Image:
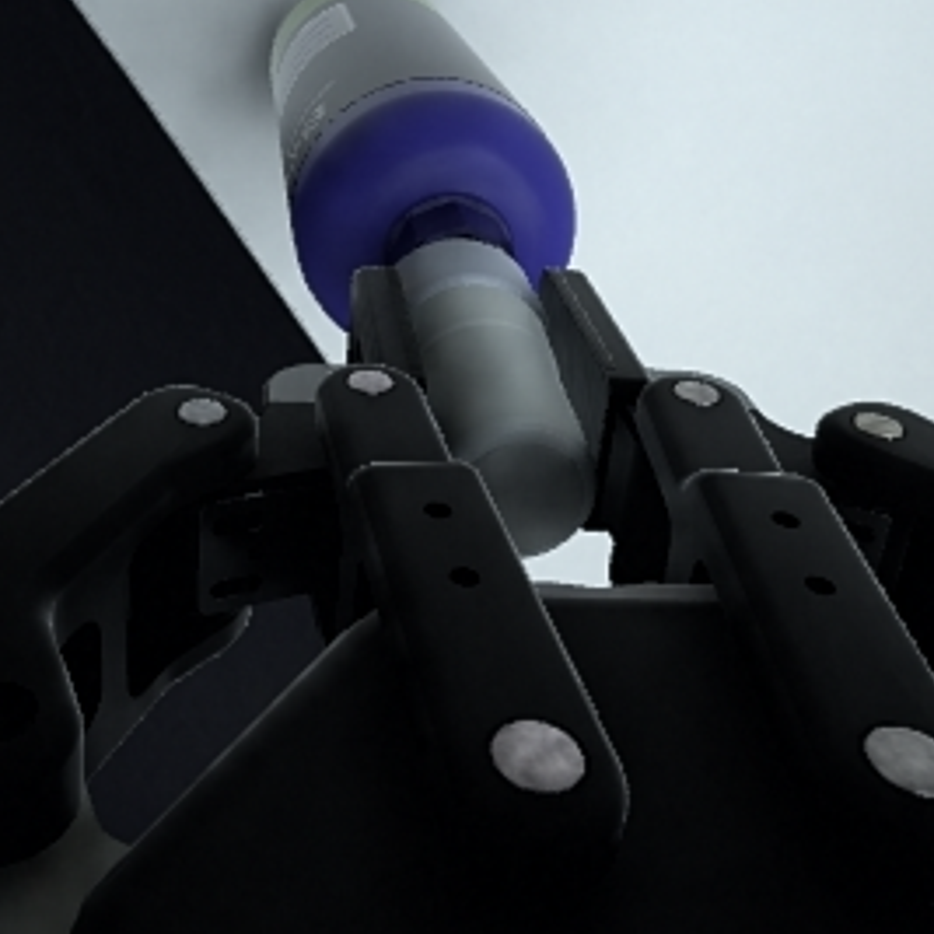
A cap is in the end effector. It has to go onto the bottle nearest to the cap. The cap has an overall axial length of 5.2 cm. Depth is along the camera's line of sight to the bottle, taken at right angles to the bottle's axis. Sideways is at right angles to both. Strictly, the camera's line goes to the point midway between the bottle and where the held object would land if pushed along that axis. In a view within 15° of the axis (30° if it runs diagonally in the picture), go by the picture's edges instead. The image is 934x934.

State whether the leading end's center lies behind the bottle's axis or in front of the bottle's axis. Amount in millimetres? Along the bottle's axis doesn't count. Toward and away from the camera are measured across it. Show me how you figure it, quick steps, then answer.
Leading end at (453, 312), bottle at (460, 283)
Gap along the axis ≈ 0.8 mm
Pushed straight on, it lands at (452, 310)
Its miss has a component of 21.3 px away from the viewer
Scale that way ≈ 5.76 px/mm
Offset = 21.3 / 5.76 = 3.7 mm
Answer: 3.7 mm behind
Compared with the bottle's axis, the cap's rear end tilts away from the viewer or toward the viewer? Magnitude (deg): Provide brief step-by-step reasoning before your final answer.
If it were straight, the cap would be seen about 27° from end-on
It's seen about 26° from end-on
Its rear end leans 27 - 26 = 1° toward the viewer, so its leading end points away from the viewer
Answer: 1 deg toward
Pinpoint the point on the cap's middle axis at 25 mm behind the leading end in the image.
(480, 389)
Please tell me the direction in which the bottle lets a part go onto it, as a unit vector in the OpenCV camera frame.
[-0.07, -0.38, 0.92]
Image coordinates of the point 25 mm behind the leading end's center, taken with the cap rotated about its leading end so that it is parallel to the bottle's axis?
(485, 391)
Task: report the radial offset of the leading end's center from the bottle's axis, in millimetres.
4.7
